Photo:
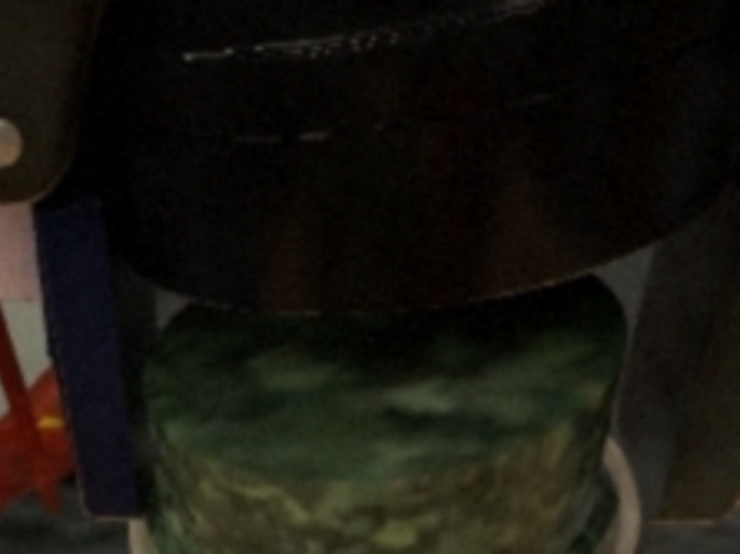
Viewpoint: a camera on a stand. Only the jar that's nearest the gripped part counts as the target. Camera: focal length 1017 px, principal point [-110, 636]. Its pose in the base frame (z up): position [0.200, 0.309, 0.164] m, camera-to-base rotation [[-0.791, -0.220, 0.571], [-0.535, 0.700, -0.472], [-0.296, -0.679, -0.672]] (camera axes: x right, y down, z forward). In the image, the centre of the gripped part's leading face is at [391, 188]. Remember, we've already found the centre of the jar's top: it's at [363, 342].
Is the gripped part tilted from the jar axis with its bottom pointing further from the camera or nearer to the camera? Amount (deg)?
Nearer, 4.7°

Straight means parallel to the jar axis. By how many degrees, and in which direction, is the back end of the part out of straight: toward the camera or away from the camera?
4.7°, away from the camera

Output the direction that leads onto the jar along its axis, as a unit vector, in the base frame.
[0.00, 0.00, -1.00]

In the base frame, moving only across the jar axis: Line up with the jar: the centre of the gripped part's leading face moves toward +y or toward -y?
+y

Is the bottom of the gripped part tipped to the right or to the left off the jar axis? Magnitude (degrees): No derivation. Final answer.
Left, 1.0°

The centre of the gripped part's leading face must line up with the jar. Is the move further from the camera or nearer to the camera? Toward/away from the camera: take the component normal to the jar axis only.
Nearer

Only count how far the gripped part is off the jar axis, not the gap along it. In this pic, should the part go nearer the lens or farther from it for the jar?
Nearer

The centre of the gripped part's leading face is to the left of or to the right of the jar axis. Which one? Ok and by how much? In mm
Right, 2.0 mm

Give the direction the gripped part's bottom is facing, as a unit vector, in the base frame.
[-0.01, 0.08, -1.00]

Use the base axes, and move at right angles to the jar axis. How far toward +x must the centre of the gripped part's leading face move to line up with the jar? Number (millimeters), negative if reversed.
-0.3

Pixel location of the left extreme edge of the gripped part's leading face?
[121, 223]

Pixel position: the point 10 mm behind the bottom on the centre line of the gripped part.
[398, 71]

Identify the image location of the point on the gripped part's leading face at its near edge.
[391, 314]

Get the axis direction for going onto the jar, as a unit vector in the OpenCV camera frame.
[0.30, 0.68, 0.67]

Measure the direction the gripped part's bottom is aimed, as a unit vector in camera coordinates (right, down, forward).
[0.25, 0.74, 0.63]

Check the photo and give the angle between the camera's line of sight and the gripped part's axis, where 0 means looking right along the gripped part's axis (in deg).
69.1°

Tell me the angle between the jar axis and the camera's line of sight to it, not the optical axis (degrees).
57.5°

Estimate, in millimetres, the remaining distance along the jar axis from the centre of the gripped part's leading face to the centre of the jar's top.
10.7 mm

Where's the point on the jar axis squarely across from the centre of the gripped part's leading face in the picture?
[365, 236]

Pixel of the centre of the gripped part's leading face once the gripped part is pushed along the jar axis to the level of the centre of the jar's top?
[387, 293]
